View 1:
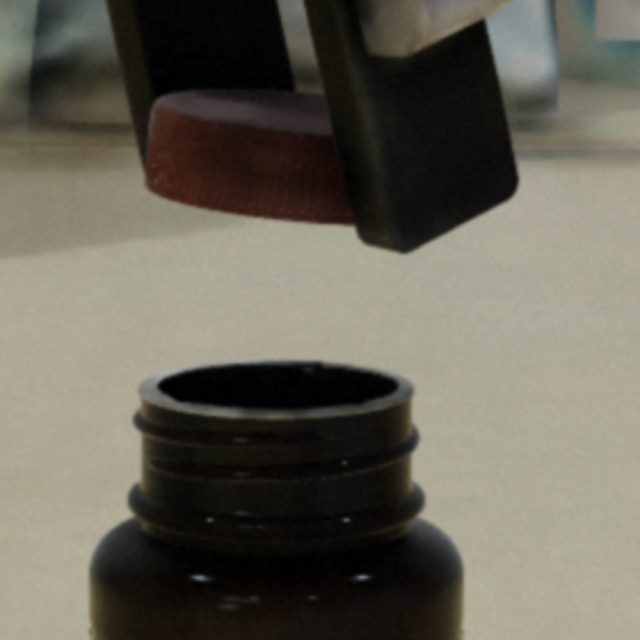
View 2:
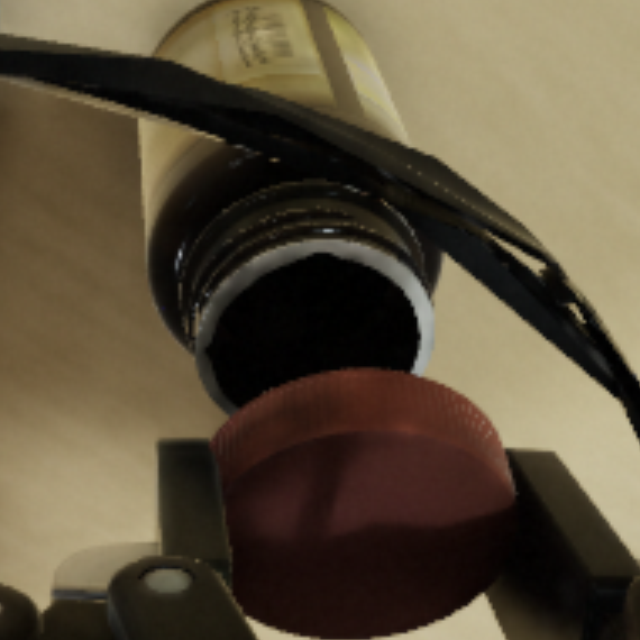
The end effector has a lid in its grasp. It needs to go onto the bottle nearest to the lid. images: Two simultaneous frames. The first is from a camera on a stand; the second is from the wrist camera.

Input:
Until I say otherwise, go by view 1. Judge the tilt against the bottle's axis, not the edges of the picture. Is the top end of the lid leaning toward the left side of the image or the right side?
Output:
Right side
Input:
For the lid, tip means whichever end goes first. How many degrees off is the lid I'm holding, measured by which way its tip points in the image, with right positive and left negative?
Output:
-4.9°
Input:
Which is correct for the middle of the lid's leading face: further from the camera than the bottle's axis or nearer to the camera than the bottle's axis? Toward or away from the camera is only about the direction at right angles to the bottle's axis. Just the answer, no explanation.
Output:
Further
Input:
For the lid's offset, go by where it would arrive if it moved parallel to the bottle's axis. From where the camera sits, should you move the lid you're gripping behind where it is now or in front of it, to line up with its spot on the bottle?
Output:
In front
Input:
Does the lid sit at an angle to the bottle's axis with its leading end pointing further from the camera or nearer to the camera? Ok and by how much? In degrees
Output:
1.3 degrees nearer
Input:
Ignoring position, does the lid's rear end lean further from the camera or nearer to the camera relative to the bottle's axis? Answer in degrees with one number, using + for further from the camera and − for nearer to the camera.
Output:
1.3
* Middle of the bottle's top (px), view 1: x=276, y=385
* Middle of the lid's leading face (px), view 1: x=305, y=198
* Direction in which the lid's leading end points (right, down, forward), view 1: [-0.08, 0.98, 0.16]
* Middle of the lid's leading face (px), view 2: x=348, y=484
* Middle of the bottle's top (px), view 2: x=314, y=347
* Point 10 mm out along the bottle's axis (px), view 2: x=324, y=388
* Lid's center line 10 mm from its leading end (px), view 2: x=357, y=540
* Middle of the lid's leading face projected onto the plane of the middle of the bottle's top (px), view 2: x=324, y=382
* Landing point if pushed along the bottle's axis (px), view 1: x=305, y=377
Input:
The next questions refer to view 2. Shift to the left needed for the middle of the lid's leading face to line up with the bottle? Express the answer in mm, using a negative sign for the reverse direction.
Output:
0.2
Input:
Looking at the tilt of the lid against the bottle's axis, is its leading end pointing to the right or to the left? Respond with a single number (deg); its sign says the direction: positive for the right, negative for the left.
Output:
3.3
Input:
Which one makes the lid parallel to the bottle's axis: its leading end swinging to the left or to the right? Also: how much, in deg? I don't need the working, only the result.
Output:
3.3 degrees left
